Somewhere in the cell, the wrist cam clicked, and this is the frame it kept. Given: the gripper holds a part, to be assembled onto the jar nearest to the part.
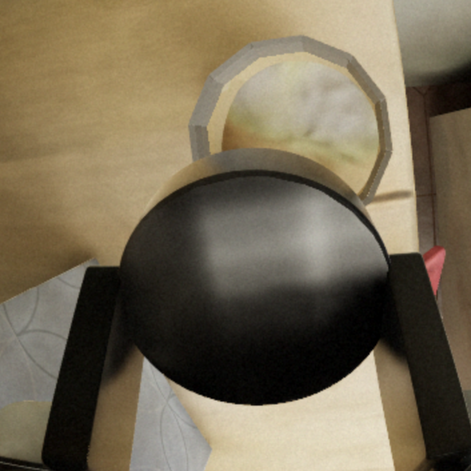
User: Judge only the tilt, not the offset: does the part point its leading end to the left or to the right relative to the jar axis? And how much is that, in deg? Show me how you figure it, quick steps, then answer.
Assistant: Leading end at (255, 268)
10 mm back along its center line: (255, 294)
If it were straight, that would be at (247, 282)
The difference has a component of 7.6 px to the right
At about 5.61 px/mm, that's 7.6 / 5.61 = 1.4 mm
Its tail end leans asin(1.4 / 10) = 8° that way, so its leading end points to the left
So: 8° left
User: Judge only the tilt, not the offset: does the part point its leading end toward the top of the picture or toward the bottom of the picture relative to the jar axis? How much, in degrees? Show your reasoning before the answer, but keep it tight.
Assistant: Leading end at (255, 268)
10 mm back along its center line: (255, 294)
If it were straight, that would be at (247, 282)
The difference has a component of 12.1 px toward the bottom of the picture
At about 5.35 px/mm, that's 12.1 / 5.35 = 2.3 mm
Its tail end leans asin(2.3 / 10) = 13° that way, so its leading end points toward the top of the picture
So: 13° up
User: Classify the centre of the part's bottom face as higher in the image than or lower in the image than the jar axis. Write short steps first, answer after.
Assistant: Leading end at (255, 268), jar at (288, 137)
Gap along the axis ≈ 6.8 mm
Pushed straight on, it lands at (260, 260)
Its miss has a component of 123.9 px toward the bottom of the picture
Scale that way ≈ 4.82 px/mm
Offset = 123.9 / 4.82 = 25.7 mm
So: lower
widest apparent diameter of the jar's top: 206 px
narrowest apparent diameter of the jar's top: 200 px
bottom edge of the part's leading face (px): (257, 364)
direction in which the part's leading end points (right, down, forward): [-0.04, -0.25, 0.97]
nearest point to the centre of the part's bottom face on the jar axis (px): (285, 136)
